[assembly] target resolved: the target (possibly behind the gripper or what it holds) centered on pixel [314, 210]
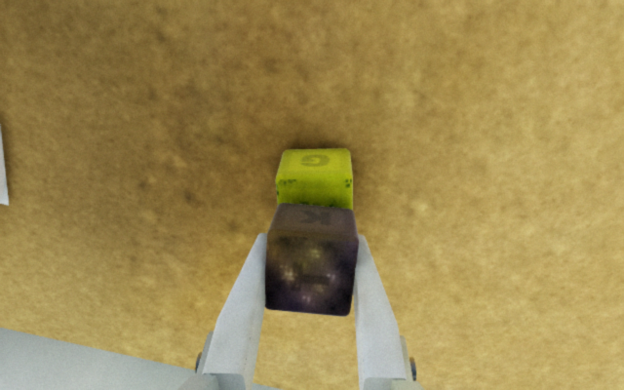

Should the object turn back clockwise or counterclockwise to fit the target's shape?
counterclockwise

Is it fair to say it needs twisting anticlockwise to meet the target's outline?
Yes

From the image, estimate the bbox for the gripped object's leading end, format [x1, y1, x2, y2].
[274, 201, 354, 275]

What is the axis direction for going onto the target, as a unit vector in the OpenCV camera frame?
[0.04, -0.47, 0.88]

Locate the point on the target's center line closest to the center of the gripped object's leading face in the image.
(314, 216)

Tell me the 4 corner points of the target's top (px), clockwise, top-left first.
(275, 178), (351, 177), (351, 240), (281, 241)

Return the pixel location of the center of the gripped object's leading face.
(313, 239)

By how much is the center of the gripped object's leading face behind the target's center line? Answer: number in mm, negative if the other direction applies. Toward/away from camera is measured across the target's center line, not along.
12.9

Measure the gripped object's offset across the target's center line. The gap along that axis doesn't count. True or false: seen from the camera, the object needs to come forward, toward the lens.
True

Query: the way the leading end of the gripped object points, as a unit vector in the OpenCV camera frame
[0.04, -0.31, 0.95]

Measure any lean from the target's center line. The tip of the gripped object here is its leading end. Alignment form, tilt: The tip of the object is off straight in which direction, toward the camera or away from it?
The tip is off straight by 10° away from the camera.

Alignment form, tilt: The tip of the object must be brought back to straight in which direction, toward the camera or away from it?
The tip must be brought back 10° toward the camera.

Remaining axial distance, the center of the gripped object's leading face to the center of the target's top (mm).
5.4 mm

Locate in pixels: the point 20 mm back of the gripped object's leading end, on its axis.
(311, 257)
